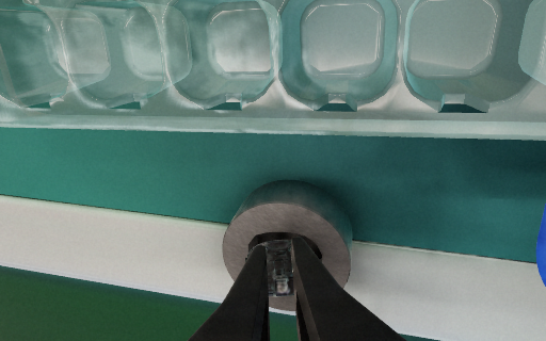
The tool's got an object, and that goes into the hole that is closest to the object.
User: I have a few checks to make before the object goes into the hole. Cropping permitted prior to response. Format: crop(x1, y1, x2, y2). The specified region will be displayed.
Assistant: crop(200, 211, 330, 341)
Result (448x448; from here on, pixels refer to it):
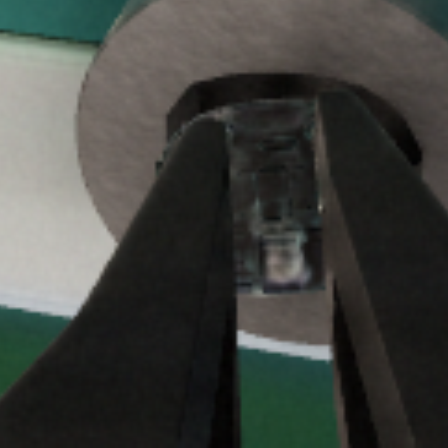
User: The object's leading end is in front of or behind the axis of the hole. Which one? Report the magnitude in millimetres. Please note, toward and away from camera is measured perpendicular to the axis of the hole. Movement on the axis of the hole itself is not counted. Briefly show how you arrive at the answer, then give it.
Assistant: Leading end at (278, 196), hole at (290, 170)
Gap along the axis ≈ 4.1 mm
Pushed straight in, it lands at (286, 172)
Its miss has a component of 2.7 px away from the viewer
Scale that way ≈ 8.03 px/mm
Offset = 2.7 / 8.03 = 0.3 mm
Final answer: behind, 0.3 mm
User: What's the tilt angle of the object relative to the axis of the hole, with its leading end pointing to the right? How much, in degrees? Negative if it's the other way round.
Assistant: -11
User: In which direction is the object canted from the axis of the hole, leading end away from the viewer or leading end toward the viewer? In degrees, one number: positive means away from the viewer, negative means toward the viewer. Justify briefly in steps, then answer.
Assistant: Leading end at (278, 196)
20 mm back along its center line: (286, 315)
If it were straight, that would be at (231, 340)
The difference has a component of 35.4 px toward the viewer
At about 9.03 px/mm, that's 35.4 / 9.03 = 3.9 mm
Its back end leans asin(3.9 / 20) = 11° that way, so its leading end points away from the viewer
Final answer: 11
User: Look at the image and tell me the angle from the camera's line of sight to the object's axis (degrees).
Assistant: 29°
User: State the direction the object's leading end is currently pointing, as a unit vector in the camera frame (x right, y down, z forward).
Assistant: [-0.02, -0.25, 0.97]
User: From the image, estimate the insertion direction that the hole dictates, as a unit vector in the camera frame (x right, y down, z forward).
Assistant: [0.21, -0.38, 0.90]
